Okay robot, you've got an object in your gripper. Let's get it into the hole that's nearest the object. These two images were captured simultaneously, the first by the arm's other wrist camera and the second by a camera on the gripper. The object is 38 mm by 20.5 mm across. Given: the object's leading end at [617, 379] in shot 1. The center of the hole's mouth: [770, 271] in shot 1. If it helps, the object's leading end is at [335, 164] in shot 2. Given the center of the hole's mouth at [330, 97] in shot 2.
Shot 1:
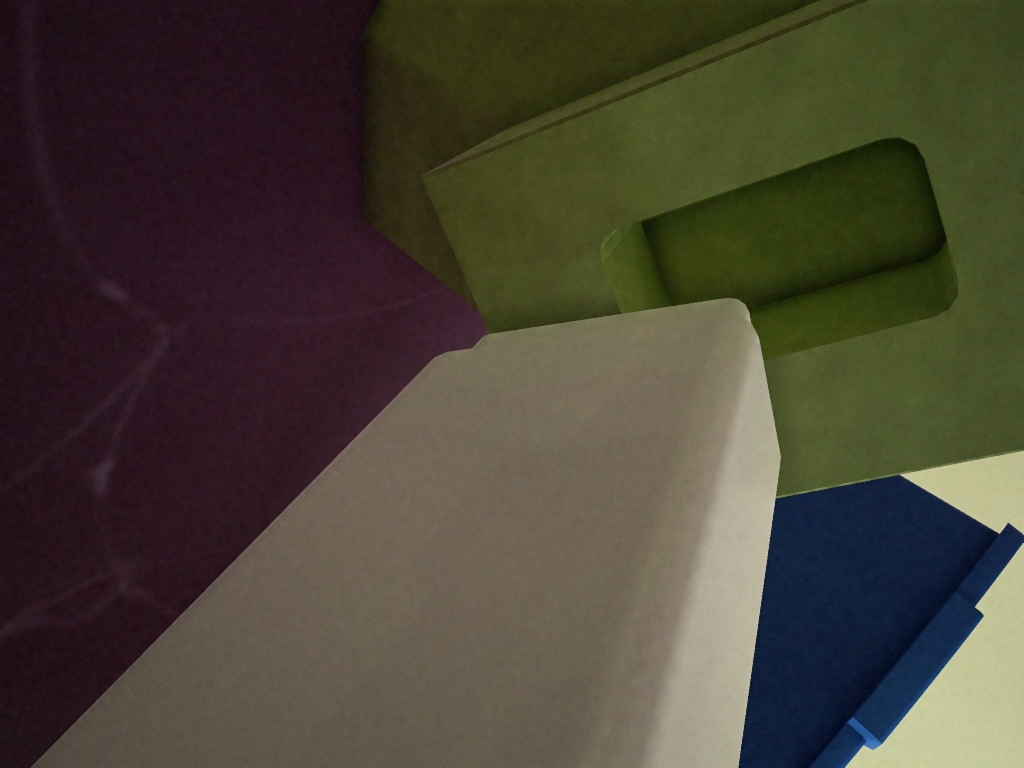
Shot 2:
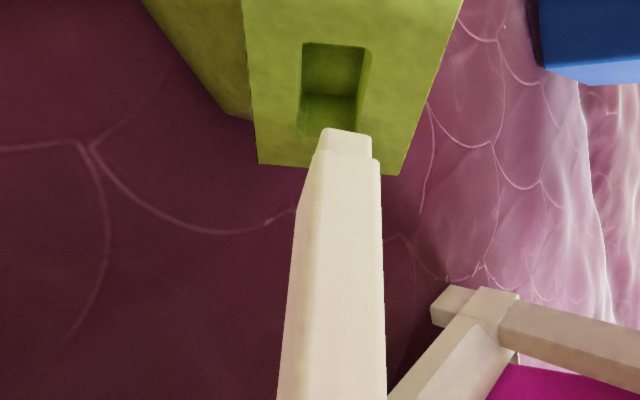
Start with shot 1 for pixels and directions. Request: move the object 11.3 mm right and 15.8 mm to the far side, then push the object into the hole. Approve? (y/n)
No. That move goes the wrong way. Roll the object 8.3° counterclockwise, as seen from its rear end. Move the object 11.3 mm right and 15.8 mm to the near side. Then guide it straight in.
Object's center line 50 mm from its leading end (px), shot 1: [480, 637]
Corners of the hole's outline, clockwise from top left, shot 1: [591, 237], [915, 127], [966, 308], [650, 389]
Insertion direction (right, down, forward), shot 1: [0.32, -0.40, 0.86]
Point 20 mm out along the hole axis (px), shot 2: [326, 144]
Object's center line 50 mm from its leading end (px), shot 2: [329, 303]
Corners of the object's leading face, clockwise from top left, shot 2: [323, 126], [373, 136], [345, 194], [304, 187]
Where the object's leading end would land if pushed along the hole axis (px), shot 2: [337, 137]
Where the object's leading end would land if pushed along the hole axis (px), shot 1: [638, 342]
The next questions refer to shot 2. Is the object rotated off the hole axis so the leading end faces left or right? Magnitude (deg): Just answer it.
Left, 0.3°
